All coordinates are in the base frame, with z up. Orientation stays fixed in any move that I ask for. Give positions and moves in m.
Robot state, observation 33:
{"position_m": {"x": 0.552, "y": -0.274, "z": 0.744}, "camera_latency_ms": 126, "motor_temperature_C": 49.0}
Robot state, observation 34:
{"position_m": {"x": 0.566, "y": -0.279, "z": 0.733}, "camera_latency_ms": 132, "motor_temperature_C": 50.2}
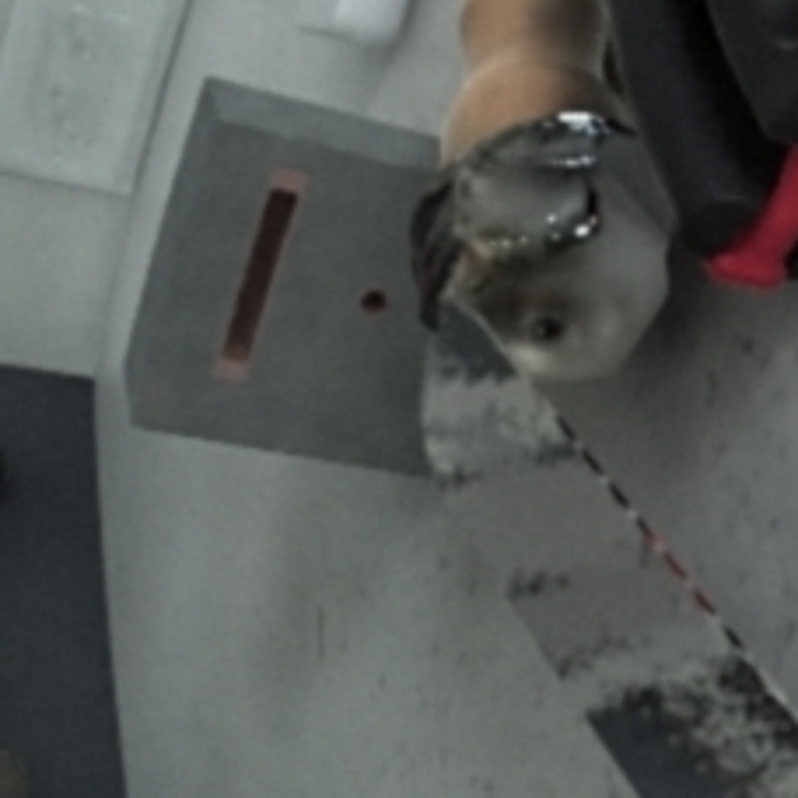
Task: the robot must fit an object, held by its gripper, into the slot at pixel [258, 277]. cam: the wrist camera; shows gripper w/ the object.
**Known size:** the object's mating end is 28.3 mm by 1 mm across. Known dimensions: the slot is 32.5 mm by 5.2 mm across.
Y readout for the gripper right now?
-0.279 m
